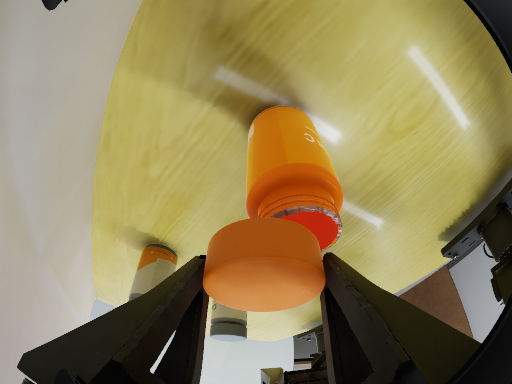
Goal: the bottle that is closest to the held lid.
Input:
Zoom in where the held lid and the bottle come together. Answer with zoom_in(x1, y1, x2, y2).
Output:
zoom_in(130, 74, 440, 384)
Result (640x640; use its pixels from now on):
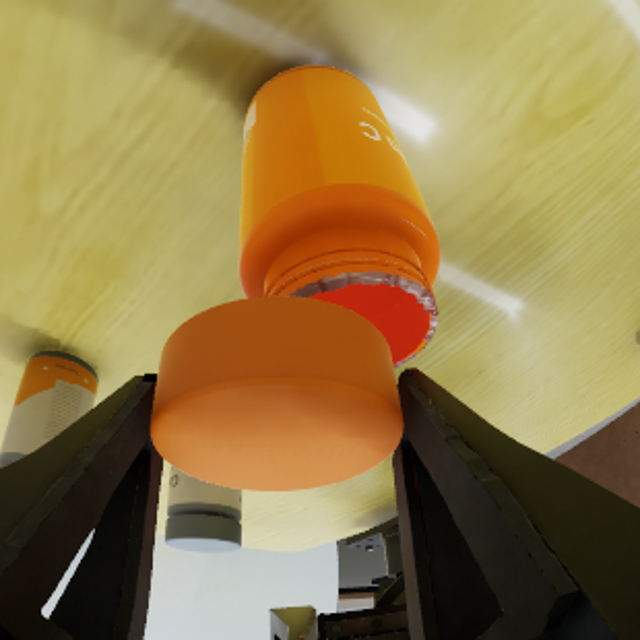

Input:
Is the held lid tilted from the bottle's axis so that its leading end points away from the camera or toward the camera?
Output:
away

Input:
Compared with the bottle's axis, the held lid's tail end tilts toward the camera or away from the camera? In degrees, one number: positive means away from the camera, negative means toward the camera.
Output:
-2.6

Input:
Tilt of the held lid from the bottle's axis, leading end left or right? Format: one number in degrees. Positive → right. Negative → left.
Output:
0.4

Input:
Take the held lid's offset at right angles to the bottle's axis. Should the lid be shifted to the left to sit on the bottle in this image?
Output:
No

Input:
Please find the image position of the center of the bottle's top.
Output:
(352, 336)

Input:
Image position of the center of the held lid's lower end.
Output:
(276, 374)

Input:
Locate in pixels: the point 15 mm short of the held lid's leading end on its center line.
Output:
(276, 435)

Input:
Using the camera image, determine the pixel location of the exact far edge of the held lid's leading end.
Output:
(287, 427)

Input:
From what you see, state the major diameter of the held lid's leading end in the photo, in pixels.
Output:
230 px

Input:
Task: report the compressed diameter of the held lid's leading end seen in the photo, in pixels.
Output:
133 px

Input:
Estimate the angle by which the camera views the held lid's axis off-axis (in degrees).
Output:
55.6 deg

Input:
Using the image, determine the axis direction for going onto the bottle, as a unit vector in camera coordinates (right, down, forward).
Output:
[-0.01, -0.67, 0.74]

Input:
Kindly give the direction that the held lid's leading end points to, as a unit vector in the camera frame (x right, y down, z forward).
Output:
[0.01, -0.64, 0.77]

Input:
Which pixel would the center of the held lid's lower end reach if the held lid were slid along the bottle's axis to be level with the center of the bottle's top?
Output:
(275, 347)

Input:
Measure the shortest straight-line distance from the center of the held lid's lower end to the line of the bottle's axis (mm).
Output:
17.7 mm
